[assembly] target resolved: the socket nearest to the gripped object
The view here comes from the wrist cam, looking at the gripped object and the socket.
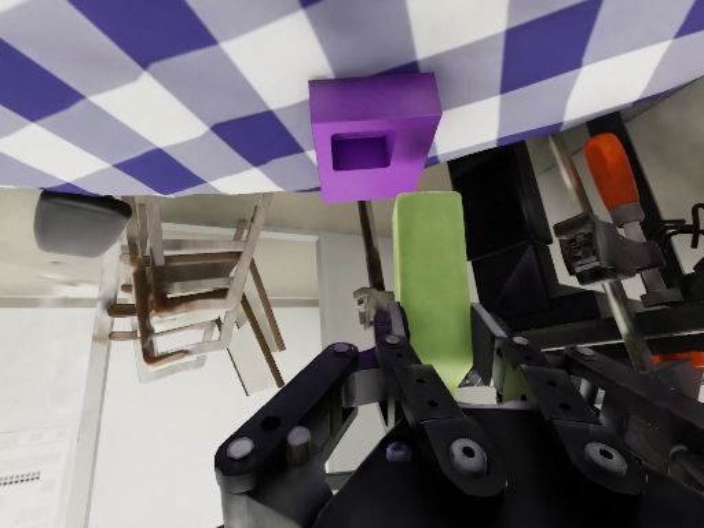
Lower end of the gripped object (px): (424, 202)
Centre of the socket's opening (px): (362, 152)
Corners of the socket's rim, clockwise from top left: (329, 133), (397, 129), (389, 167), (333, 171)
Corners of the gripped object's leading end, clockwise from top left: (397, 190), (461, 189), (446, 212), (392, 213)
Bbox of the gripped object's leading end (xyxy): [392, 189, 461, 213]
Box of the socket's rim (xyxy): [329, 129, 397, 171]
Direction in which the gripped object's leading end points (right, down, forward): [-0.01, -0.98, 0.22]
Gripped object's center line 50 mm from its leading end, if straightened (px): (439, 293)
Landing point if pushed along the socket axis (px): (414, 148)
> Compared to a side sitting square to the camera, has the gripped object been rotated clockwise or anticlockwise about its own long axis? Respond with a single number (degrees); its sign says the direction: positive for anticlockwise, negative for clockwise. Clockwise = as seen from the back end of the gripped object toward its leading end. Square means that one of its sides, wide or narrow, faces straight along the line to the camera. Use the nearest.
-11
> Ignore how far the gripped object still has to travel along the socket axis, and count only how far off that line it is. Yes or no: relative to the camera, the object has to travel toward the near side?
Yes
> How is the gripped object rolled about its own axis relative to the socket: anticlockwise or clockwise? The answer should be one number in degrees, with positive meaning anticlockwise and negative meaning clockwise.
3
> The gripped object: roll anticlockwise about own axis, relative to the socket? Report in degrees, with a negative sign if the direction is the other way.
3
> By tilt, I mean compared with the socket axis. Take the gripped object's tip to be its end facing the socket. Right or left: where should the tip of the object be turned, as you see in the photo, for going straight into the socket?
left
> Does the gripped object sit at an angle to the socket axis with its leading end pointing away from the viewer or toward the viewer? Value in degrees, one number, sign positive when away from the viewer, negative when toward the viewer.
-4
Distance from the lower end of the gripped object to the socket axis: 29.5 mm
